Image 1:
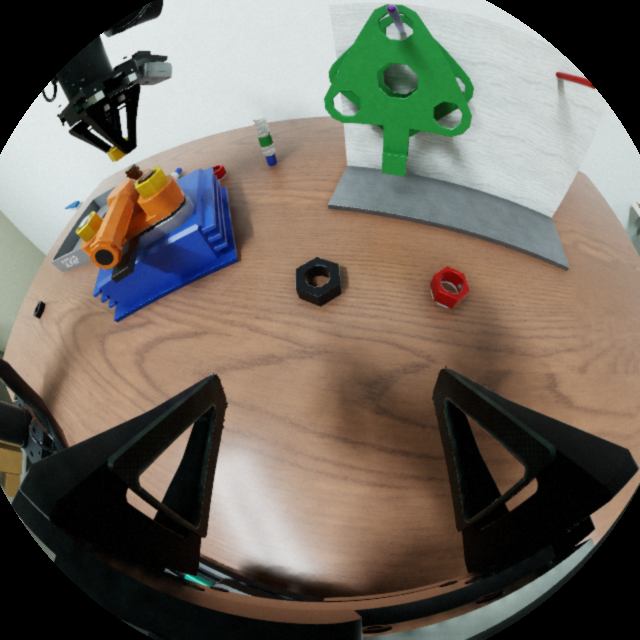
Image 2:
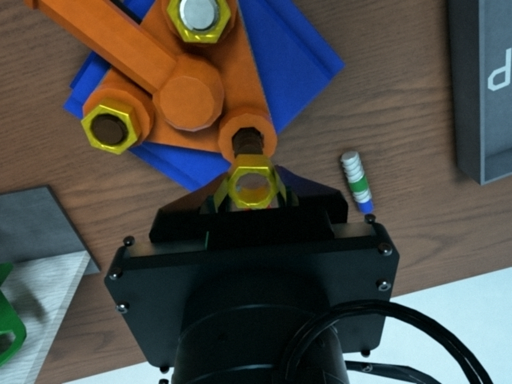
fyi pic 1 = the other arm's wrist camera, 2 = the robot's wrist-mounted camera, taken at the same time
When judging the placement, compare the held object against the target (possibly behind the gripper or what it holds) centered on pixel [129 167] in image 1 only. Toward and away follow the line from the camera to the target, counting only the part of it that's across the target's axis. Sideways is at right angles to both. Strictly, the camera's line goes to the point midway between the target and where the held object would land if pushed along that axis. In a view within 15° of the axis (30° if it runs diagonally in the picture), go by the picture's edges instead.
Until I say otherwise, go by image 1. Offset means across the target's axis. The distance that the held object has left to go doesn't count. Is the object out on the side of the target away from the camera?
Yes
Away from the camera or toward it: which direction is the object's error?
Away from the camera.
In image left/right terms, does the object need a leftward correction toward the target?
Yes
